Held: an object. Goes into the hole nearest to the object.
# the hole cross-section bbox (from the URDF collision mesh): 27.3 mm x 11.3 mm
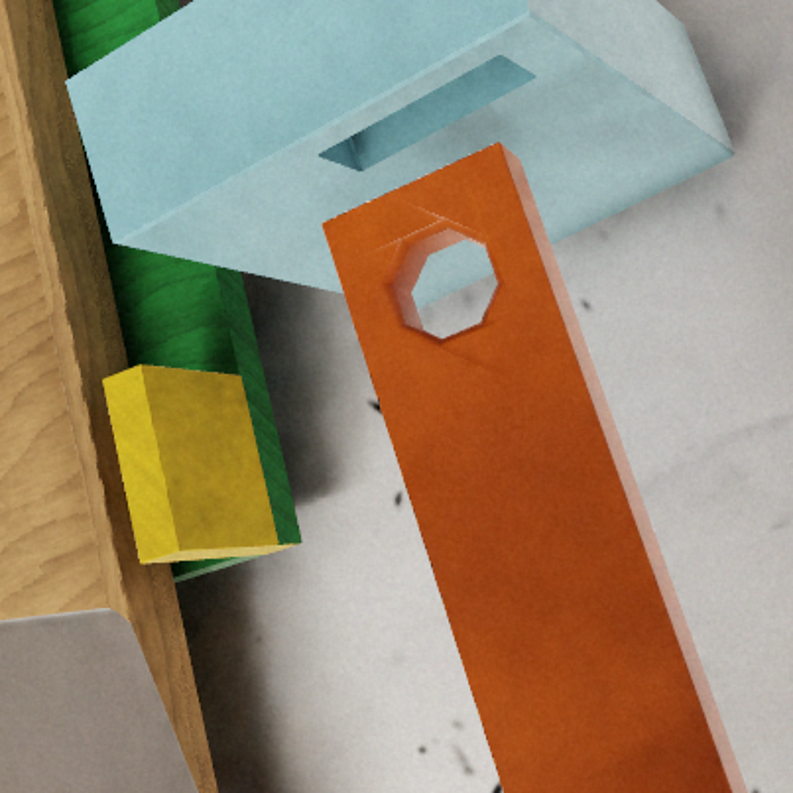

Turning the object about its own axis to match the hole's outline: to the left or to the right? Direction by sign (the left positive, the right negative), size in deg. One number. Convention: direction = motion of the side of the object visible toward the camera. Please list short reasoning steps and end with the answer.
Across its leading end, its midline runs from (333, 229) to (509, 149)
Matched to the hole, that would run from (339, 231) to (504, 146)
So it's rolled about 7° to the right
So: 7
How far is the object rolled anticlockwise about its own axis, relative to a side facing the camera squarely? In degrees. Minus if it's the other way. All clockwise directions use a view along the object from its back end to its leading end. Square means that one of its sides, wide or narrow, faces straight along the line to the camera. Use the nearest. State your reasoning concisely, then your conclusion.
Across its leading end, its midline runs from (333, 229) to (509, 149)
Square to the camera, that would run from (325, 222) to (514, 157)
So it's rolled about 16° anticlockwise
So: 16
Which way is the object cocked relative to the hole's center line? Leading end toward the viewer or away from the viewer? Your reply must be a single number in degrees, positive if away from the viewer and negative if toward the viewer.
1
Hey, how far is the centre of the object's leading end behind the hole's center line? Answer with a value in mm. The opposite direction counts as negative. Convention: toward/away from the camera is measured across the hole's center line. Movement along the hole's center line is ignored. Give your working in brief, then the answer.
Leading end at (420, 190), hole at (426, 116)
Gap along the axis ≈ 10.8 mm
Pushed straight in, it lands at (392, 110)
Its miss has a component of 16.9 px toward the viewer
Scale that way ≈ 3.19 px/mm
Offset = 16.9 / 3.19 = 5.3 mm
So: -5.3
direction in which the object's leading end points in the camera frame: [-0.31, -0.92, 0.24]
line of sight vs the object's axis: 69°
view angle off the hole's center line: 67°
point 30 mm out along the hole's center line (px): (504, 335)
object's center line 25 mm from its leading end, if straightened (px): (487, 381)
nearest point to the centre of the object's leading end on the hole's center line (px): (454, 193)
